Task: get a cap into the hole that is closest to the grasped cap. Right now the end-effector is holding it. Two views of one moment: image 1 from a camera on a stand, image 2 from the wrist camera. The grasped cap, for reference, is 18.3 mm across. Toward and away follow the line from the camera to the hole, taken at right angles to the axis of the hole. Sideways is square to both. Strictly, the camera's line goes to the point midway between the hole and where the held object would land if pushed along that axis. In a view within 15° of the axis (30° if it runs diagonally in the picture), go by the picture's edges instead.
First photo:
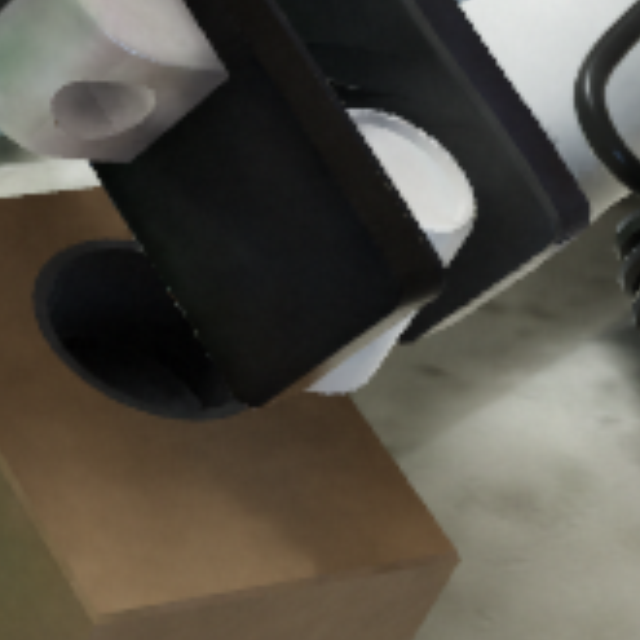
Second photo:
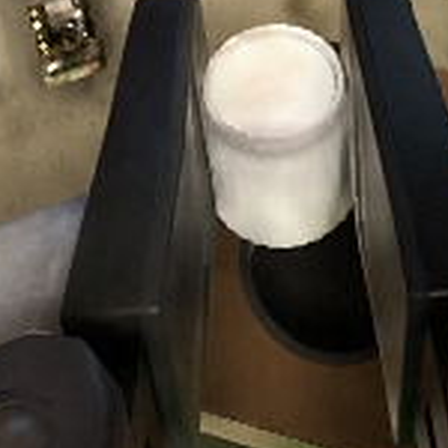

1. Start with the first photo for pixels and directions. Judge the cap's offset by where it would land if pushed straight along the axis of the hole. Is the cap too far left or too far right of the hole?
right

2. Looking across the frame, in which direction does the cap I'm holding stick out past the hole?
To the right.

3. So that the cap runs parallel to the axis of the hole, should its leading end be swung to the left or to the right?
Right
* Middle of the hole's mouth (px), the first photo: [153, 327]
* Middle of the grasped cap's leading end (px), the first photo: [284, 318]
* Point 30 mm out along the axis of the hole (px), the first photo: [276, 80]
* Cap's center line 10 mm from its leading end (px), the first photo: [342, 242]
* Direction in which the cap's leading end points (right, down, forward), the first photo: [-0.41, 0.70, 0.58]
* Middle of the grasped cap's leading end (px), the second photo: [283, 172]
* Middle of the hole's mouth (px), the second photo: [333, 255]
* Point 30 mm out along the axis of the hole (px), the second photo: [378, 155]
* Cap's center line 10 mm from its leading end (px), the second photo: [279, 129]
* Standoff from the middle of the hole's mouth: 5.9 mm
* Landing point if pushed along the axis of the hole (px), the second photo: [279, 190]
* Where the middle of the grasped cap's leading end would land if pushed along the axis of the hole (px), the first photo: [260, 364]

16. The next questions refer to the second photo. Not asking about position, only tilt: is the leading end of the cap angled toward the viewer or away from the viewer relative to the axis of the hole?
Toward

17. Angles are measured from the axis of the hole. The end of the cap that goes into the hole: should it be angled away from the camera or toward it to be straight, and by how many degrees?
Away from the camera, 3°

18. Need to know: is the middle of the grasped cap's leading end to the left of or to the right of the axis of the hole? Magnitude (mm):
8.6 mm left
